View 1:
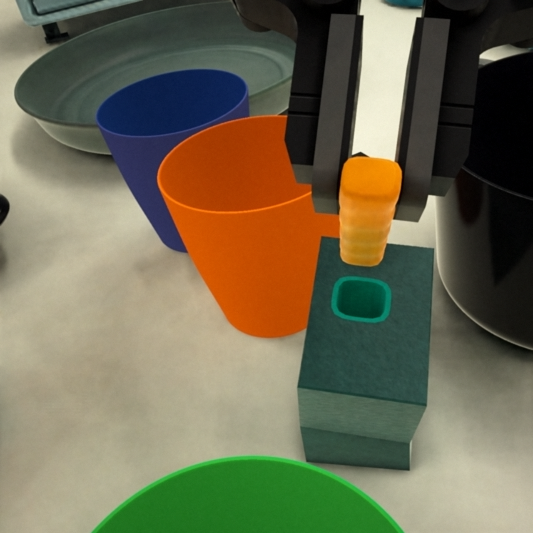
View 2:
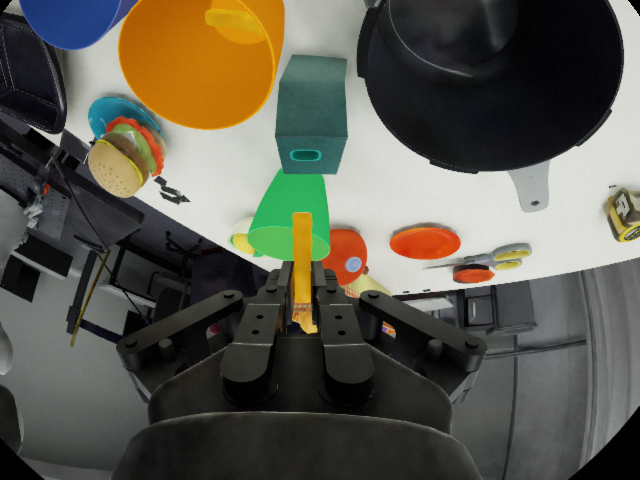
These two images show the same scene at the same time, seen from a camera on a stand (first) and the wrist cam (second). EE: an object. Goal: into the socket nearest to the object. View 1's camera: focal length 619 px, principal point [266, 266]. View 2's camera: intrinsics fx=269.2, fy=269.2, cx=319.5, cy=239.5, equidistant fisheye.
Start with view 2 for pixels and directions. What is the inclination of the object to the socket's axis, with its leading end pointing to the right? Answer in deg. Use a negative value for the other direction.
0
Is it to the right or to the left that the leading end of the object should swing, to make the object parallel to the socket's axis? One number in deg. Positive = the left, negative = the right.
0
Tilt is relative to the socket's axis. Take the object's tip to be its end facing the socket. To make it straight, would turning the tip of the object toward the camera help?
No
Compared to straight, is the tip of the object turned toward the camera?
Yes
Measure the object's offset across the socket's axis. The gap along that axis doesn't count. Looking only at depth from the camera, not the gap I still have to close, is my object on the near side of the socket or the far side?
It's on the far side.
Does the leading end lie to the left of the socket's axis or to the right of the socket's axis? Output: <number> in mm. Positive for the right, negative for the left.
-2
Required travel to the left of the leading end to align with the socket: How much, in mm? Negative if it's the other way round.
-2
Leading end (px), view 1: [361, 250]
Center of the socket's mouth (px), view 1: [361, 298]
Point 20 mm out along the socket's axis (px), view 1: [365, 266]
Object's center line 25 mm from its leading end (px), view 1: [364, 223]
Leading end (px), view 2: [302, 212]
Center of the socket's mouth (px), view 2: [305, 155]
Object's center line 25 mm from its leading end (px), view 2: [302, 254]
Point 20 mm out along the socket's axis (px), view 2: [305, 186]
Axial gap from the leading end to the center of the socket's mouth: 34 mm
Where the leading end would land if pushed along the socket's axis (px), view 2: [302, 158]
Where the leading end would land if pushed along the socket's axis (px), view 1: [354, 309]
